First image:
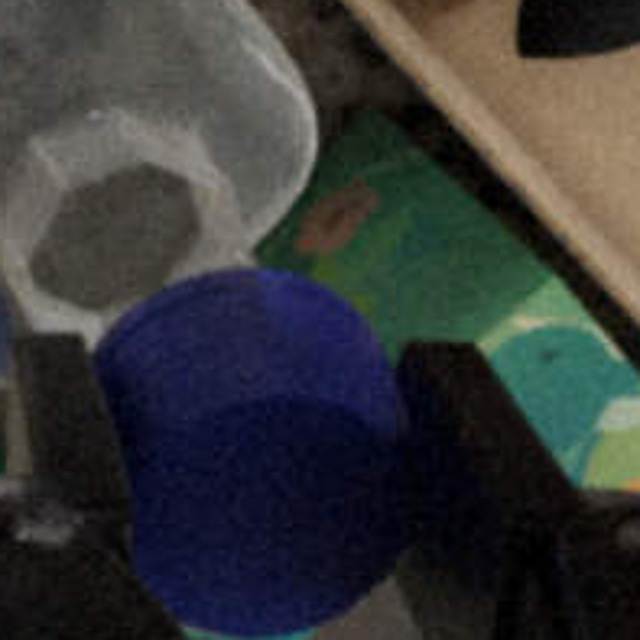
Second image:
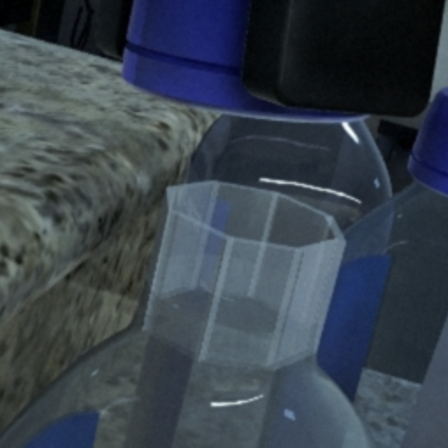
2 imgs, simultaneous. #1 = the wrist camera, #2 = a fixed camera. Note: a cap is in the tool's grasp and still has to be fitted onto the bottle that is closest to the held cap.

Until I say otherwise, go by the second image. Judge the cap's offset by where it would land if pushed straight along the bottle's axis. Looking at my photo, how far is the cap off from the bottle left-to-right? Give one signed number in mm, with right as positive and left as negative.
-4.0 mm
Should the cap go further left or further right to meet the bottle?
right
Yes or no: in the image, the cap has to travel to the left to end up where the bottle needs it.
No
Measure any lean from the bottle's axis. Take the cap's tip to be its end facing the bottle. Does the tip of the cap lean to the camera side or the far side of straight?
It leans to the camera side, by 3°.
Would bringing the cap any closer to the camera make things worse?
Yes
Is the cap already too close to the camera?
Yes
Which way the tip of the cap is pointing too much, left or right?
It points too much to the right.
